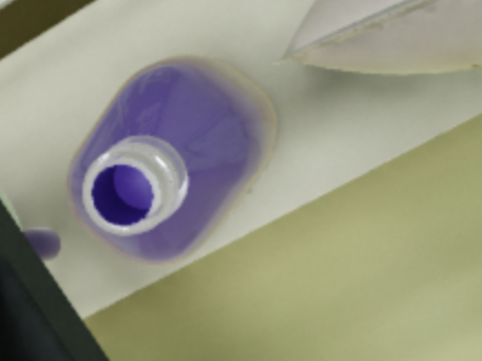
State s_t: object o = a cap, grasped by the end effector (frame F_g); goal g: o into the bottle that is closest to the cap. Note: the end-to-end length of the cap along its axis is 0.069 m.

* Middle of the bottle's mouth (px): [122, 195]
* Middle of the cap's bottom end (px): [49, 244]
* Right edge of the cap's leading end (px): [65, 246]
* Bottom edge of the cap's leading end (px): [47, 261]
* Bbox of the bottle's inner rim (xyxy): [91, 164, 153, 225]
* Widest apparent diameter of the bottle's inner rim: 63 px
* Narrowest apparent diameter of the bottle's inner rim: 59 px
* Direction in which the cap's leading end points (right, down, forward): [0.46, -0.01, 0.89]
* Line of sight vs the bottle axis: 18 degrees
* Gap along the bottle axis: 46 mm
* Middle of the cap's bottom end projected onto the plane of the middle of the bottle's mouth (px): [145, 173]

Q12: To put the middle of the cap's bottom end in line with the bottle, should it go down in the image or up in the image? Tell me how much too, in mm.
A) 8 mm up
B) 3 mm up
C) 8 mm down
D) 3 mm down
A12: D

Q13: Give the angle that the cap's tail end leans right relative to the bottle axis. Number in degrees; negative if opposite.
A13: -5

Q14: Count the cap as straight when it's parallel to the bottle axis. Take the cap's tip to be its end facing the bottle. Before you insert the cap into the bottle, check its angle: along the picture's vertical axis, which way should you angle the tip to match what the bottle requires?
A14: Up
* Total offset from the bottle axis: 5 mm
